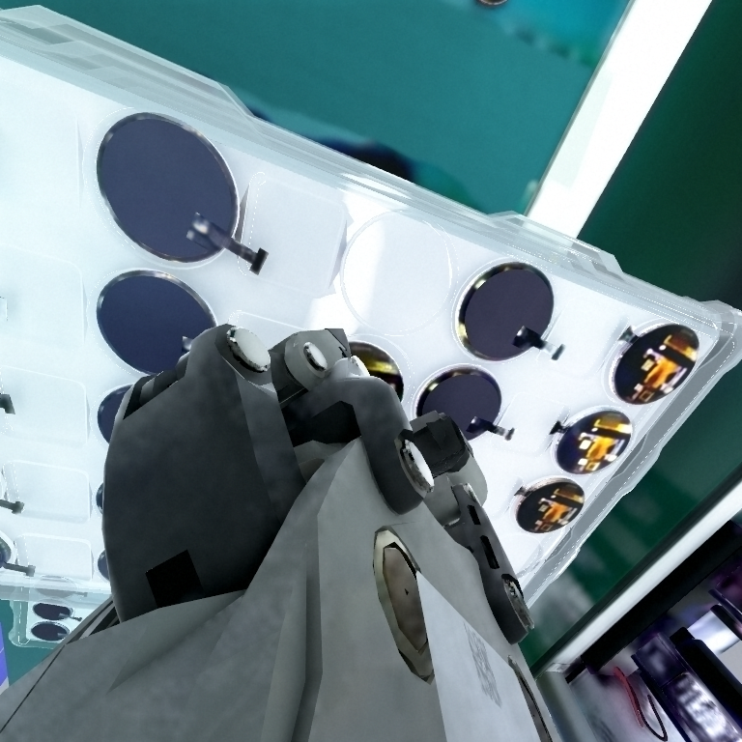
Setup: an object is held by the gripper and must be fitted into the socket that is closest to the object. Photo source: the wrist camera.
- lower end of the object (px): (353, 387)
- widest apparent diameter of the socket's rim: 102 px
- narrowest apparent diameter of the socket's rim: 91 px
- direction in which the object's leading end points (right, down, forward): [-0.01, -0.37, 0.93]
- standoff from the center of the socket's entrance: 5.7 mm
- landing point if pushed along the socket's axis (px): (353, 382)
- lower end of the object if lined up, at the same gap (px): (363, 389)
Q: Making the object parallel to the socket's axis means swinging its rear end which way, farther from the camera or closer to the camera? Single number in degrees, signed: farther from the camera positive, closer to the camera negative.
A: 2
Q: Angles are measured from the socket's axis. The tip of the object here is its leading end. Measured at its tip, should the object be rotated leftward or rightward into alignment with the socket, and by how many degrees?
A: Leftward, 5°
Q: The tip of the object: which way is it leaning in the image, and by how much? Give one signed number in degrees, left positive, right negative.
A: -5°
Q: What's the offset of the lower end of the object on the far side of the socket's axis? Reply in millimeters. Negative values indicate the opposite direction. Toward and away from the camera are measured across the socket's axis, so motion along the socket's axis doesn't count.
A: -1.5
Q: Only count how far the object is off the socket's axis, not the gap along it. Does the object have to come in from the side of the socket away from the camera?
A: No
